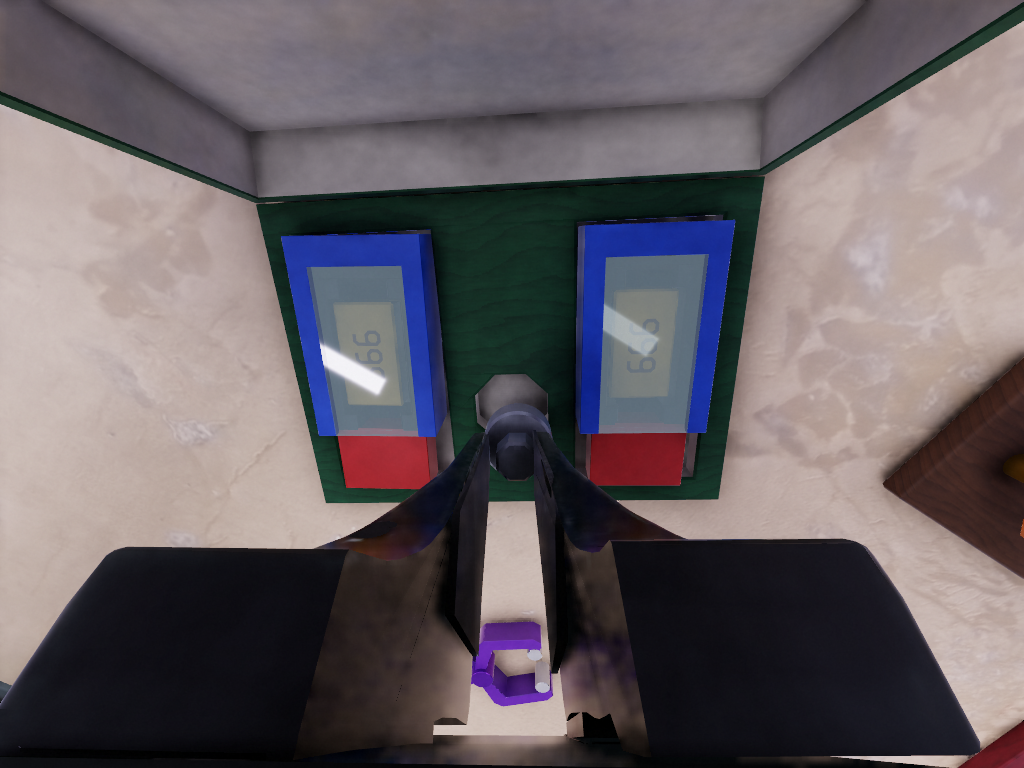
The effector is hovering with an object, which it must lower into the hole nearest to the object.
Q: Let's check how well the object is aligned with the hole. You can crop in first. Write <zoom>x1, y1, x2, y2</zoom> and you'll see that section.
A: <zoom>440, 350, 600, 510</zoom>
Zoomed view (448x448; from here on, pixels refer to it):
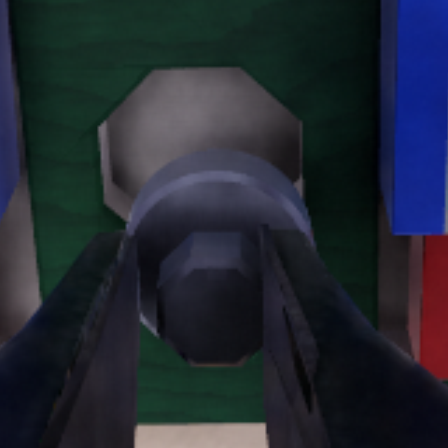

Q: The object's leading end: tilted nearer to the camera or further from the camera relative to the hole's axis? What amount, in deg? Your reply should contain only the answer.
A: 7° further

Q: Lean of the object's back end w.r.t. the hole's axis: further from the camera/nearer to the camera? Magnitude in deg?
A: 7° nearer

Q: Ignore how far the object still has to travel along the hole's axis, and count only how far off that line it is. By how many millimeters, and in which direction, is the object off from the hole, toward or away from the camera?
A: 8.1 mm away from the camera

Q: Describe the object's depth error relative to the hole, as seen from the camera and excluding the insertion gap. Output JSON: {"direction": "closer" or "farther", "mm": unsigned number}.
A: {"direction": "farther", "mm": 8.1}

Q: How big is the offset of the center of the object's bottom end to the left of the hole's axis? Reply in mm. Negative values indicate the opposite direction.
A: -3.6

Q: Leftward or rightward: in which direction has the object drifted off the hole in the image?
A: Rightward

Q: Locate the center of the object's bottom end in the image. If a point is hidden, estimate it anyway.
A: [219, 235]

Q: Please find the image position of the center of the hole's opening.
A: [200, 166]

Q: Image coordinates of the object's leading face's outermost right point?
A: [310, 244]

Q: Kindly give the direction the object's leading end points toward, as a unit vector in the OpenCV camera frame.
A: [0.03, -0.22, 0.97]

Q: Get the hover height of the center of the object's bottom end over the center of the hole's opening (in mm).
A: 5.0

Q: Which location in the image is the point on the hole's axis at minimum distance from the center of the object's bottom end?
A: [198, 180]

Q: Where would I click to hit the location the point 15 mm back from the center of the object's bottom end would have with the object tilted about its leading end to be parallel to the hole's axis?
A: [215, 287]

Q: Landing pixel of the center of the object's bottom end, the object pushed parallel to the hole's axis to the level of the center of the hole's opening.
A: [220, 219]

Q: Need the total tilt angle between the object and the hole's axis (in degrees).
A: 7
